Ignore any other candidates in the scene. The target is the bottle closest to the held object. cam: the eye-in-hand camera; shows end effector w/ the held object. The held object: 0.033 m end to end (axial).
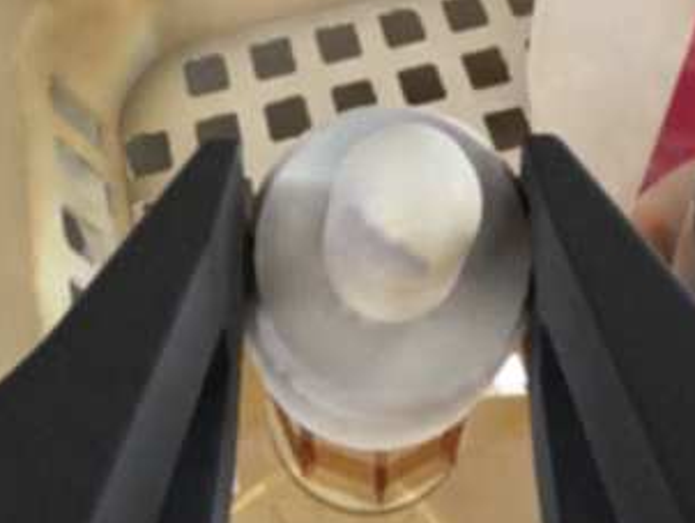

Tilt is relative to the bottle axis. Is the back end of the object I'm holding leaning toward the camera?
Yes.

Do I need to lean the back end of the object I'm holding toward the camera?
No.

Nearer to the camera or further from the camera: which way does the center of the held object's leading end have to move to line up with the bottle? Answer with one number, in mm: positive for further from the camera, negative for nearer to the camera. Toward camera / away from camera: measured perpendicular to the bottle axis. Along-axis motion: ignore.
-3

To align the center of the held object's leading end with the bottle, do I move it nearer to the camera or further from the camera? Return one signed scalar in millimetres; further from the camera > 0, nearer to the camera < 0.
-3
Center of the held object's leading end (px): [378, 296]
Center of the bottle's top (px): [372, 344]
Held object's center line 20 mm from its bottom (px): [379, 246]
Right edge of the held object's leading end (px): [513, 296]
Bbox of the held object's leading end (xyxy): [242, 159, 512, 450]
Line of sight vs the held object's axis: 10°
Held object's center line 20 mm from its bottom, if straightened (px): [379, 199]
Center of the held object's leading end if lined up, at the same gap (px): [372, 331]
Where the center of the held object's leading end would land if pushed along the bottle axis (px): [378, 309]
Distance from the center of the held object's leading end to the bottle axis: 3 mm
